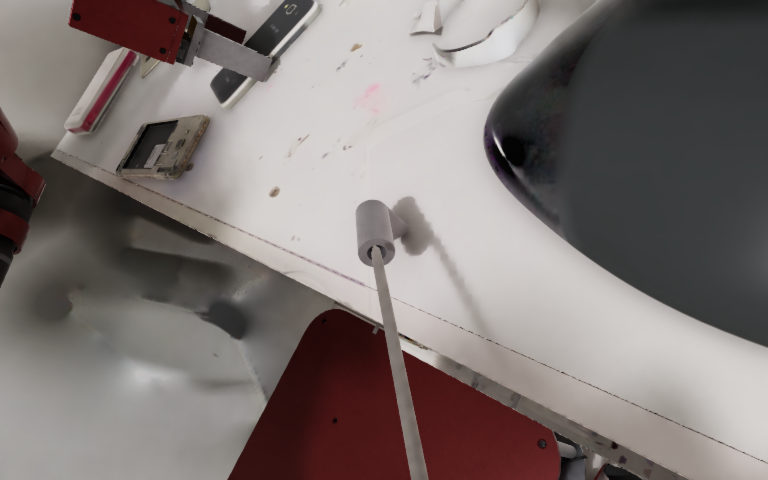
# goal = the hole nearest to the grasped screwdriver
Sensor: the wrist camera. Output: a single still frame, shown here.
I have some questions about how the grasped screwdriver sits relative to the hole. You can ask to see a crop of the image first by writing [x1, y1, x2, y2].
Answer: [320, 170, 430, 280]
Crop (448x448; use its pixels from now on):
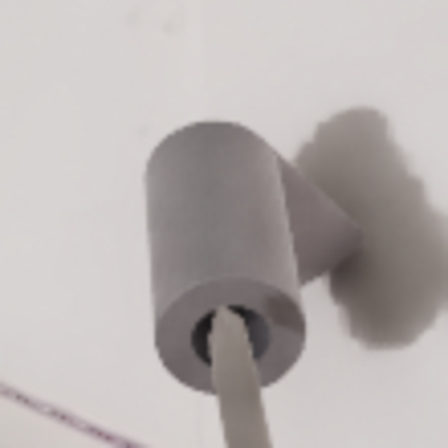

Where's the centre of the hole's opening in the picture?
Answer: (231, 338)

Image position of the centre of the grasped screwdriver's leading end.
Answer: (221, 307)

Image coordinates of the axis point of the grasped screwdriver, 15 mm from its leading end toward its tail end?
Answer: (239, 396)

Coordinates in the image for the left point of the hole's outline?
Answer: (191, 343)

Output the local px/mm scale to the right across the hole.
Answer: 8.3

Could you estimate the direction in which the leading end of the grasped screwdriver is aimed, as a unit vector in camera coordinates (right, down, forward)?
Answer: [-0.14, -0.63, 0.76]

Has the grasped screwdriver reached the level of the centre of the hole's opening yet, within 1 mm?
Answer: No

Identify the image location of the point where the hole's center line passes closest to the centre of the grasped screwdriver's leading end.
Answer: (235, 368)

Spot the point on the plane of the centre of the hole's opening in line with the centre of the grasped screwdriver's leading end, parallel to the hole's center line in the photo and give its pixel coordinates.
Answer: (218, 277)

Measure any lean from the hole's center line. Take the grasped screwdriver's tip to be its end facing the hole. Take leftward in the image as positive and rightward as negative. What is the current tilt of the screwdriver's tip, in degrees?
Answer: 3°

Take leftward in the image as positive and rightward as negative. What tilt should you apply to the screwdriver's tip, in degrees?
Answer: -3°

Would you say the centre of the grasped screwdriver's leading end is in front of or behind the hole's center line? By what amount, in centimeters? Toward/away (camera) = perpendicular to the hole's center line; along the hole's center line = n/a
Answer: 0.92 cm in front

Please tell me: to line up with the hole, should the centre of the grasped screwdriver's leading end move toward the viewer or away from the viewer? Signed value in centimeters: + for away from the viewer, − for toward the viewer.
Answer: 0.92

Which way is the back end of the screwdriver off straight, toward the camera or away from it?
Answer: Away from the camera, by 3°.

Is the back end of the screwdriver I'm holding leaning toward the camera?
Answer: No.

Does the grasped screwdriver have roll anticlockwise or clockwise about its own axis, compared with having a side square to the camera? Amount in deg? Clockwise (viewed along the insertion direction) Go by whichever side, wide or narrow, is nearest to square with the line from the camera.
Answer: Can't tell exactly from this view: probably between 43° clockwise and 13° clockwise. I'd look again from closer, or from another side.
